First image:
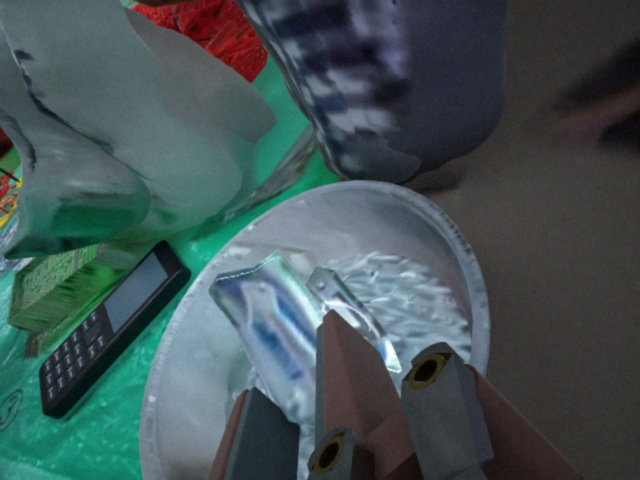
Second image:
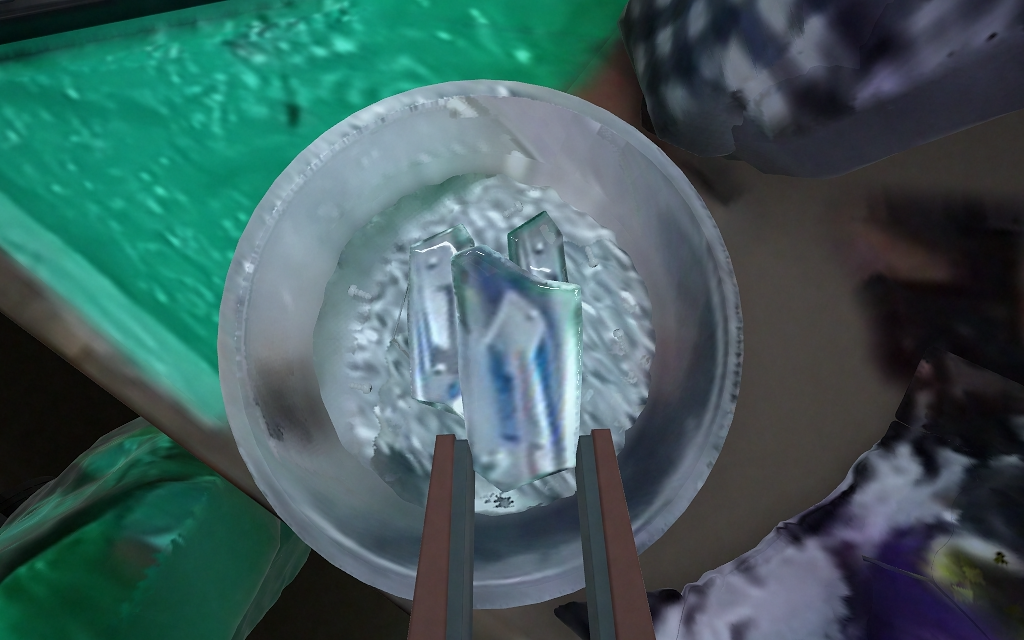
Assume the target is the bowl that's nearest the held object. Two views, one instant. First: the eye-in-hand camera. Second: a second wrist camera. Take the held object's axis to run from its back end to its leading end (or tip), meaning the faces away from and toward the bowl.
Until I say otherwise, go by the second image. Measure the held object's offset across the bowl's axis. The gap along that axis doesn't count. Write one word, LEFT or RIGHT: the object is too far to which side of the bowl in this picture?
RIGHT
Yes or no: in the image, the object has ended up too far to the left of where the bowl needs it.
No
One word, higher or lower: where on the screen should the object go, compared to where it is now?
higher
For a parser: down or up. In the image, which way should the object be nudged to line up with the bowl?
up
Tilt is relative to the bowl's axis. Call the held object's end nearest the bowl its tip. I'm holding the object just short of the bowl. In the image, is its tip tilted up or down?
Up
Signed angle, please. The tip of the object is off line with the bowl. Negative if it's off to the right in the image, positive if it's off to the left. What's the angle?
-4°
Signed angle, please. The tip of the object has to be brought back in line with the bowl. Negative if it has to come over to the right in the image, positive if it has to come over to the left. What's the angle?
4°
